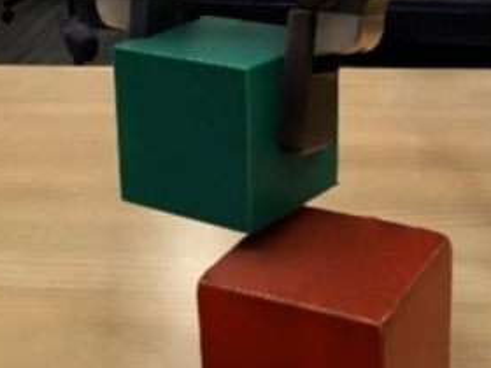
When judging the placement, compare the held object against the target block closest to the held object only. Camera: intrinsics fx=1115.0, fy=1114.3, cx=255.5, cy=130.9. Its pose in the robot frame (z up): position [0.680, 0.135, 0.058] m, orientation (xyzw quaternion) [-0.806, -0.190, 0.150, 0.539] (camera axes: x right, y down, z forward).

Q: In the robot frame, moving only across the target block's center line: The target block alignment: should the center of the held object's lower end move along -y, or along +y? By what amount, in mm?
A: -y, 17 mm
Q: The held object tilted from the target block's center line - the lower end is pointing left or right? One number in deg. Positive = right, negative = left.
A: -2
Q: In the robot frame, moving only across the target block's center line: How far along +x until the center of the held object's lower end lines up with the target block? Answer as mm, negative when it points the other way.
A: 38
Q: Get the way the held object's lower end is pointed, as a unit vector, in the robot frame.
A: [0.00, -0.07, -1.00]
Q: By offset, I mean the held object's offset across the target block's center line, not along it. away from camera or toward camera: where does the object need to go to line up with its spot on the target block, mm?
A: toward camera, 32 mm
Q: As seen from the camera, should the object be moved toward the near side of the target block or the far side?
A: near
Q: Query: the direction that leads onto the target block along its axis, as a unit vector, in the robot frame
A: [0.00, 0.00, -1.00]
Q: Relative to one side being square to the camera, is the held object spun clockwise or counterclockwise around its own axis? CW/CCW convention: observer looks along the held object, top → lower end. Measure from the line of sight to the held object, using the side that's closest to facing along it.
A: Clockwise
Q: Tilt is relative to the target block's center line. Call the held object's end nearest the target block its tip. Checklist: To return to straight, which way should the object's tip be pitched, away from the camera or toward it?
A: The tip should be pitched 4° away from the camera.
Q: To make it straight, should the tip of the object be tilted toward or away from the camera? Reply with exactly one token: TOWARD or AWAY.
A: AWAY
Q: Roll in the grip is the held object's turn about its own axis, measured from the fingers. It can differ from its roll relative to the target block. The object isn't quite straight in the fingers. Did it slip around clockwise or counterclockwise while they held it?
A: It slipped around clockwise, 6 degrees.
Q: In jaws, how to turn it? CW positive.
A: -6°
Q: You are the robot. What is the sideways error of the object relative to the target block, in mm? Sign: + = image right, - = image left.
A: -25 mm
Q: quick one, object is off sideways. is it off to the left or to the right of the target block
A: to the left
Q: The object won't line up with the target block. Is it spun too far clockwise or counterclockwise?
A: It's spun 6° too far clockwise.
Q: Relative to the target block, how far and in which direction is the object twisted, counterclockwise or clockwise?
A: It's twisted 6° clockwise.
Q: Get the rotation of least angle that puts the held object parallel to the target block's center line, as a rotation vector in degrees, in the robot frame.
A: [4, 0, 0]
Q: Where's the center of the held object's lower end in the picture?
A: (231, 193)
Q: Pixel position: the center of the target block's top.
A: (327, 254)
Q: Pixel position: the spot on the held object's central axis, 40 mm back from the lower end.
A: (229, 56)
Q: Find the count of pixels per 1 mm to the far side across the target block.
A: 1.9
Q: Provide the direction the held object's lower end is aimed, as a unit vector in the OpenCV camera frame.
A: [0.01, 0.95, 0.31]
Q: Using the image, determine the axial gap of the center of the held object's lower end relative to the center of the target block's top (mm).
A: 3 mm
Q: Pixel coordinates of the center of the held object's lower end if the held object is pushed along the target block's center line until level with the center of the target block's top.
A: (232, 203)
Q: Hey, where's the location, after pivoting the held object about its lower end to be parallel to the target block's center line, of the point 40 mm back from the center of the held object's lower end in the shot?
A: (225, 59)
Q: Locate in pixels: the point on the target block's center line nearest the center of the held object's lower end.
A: (327, 244)
